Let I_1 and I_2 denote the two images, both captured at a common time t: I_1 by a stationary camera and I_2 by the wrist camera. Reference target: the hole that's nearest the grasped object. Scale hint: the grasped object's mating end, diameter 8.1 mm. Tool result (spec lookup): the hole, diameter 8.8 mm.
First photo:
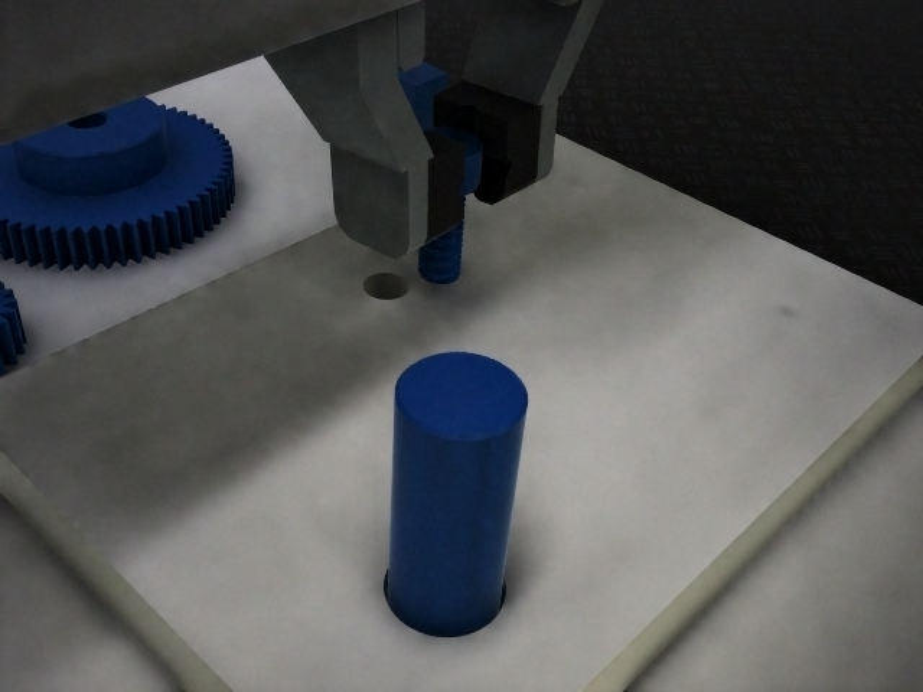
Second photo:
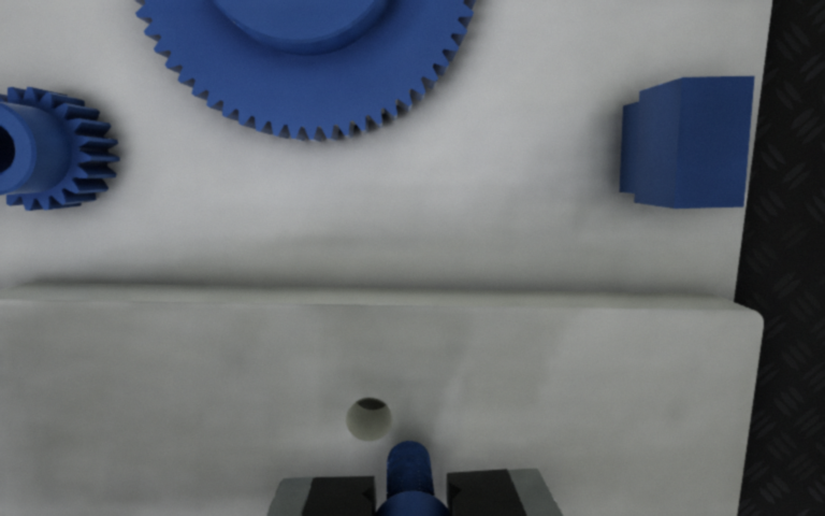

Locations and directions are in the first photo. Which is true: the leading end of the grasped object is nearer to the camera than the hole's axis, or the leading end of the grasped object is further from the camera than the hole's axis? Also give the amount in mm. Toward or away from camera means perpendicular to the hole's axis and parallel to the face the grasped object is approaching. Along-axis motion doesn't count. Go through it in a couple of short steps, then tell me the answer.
The first photo: leading end at [438, 272], hole at [386, 285]
The second photo: leading end at [408, 459], hole at [369, 420]
Let g be the gap along the axis, d the offset away from the first photo's camera, and s the offset to the right in the first photo
s ≈ 10.1 mm
In the first photo it looks 2.8 mm out along the axis: 0.82 g + 0.58 d - 0.02 s = 2.8
In the second photo it looks 6.5 mm out along the axis: 0.45 g - 0.68 d + 0.58 s = 6.5
Solving: g = 2.9 mm, d = 1.0 mm
=> 1.0 mm further
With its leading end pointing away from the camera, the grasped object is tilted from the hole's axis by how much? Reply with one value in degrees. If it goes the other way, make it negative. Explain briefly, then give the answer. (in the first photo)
Leading end at [438, 272]
10 mm back along its center line: [441, 228]
If it were straight, that would be at [441, 228]
The difference has a component of 0.4 px further from the camera
At about 2.84 px/mm, that's 0.4 / 2.84 = 0.1 mm
Its back end leans asin(0.1 / 10) = 1° that way, so its leading end points nearer to the camera
=> -1
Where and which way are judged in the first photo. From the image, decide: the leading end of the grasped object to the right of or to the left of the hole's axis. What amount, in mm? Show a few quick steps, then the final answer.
Leading end at [438, 272], hole at [386, 285]
Gap along the axis ≈ 2.9 mm
Pushed straight in, it lands at [438, 284]
Its miss has a component of 51.7 px to the right
Scale that way ≈ 5.15 px/mm
Offset = 51.7 / 5.15 = 10.0 mm
=> 10.0 mm right
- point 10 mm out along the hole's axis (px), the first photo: [387, 242]
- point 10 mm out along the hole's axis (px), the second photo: [366, 446]
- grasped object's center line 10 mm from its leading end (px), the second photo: [410, 489]
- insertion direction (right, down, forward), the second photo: [-0.03, -0.17, 0.99]
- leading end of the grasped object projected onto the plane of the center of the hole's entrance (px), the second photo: [408, 451]
